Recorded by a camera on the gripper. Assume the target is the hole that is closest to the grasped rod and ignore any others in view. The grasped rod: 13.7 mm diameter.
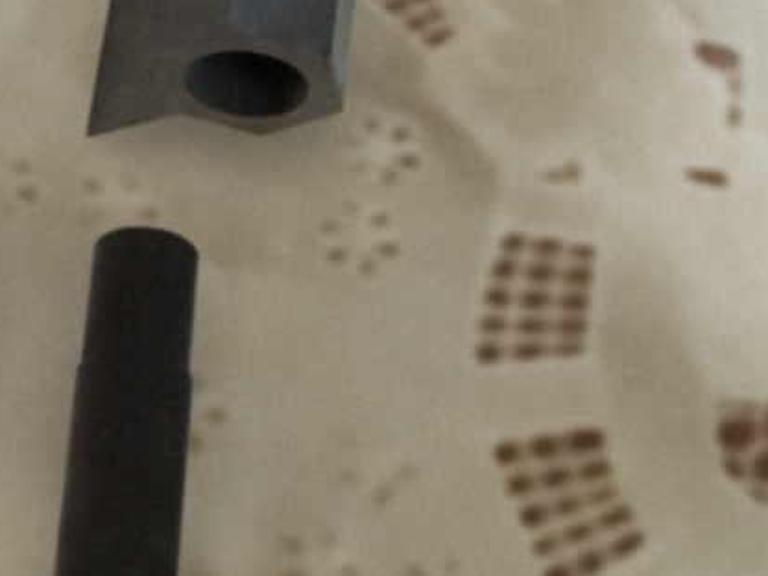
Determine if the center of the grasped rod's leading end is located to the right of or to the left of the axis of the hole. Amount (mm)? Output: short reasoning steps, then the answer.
Leading end at (146, 248), hole at (245, 85)
Gap along the axis ≈ 24.2 mm
Pushed straight in, it lands at (173, 75)
Its miss has a component of 72.9 px left
Scale that way ≈ 7.89 px/mm
Offset = 72.9 / 7.89 = 9.2 mm
So: 9.2 mm left
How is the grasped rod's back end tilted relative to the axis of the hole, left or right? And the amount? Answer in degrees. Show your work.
Leading end at (146, 248)
30 mm back along its center line: (123, 487)
If it were straight, that would be at (109, 486)
The difference has a component of 14.6 px right
At about 8.81 px/mm, that's 14.6 / 8.81 = 1.7 mm
Its back end leans asin(1.7 / 30) = 3° that way, so its leading end points left
So: 3 degrees right
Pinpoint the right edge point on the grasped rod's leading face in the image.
(199, 252)
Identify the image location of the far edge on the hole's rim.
(239, 116)
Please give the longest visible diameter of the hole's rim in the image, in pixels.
126
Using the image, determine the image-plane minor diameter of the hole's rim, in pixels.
64
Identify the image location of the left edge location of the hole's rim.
(182, 76)
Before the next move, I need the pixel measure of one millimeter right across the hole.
7.9
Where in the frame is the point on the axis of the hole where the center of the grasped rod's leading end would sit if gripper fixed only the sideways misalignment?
(222, 258)
